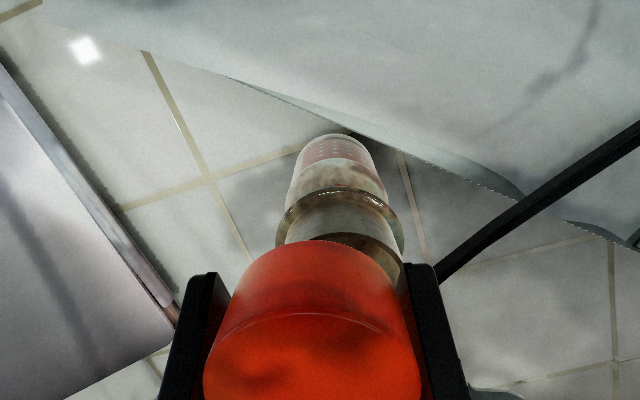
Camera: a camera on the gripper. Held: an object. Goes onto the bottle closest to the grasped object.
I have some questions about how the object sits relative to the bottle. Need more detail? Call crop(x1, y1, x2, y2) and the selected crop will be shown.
crop(160, 80, 480, 400)
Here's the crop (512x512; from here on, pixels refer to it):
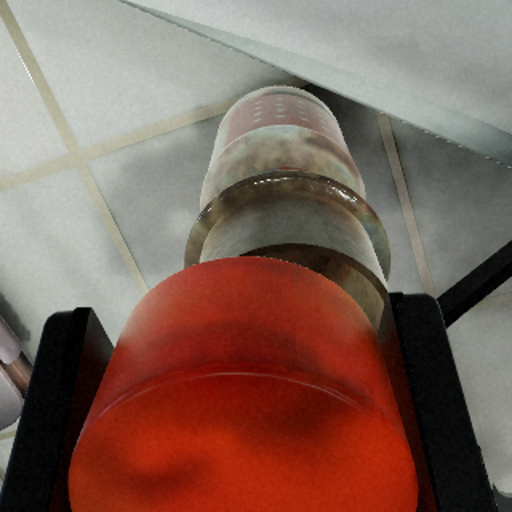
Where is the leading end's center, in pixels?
(248, 370)
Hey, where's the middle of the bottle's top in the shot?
(291, 337)
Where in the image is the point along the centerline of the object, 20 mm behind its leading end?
(243, 476)
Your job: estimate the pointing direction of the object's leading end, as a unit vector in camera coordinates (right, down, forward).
[0.02, -0.38, 0.92]
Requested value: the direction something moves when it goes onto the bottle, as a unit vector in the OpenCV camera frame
[0.02, -0.39, 0.92]
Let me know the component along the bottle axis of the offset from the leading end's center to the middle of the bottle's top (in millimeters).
9.1 mm
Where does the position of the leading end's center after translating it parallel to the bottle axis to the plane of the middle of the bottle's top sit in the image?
(250, 335)
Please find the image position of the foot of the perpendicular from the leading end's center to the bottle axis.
(294, 372)
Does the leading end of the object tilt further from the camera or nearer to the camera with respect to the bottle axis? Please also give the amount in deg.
further, 0.4 degrees
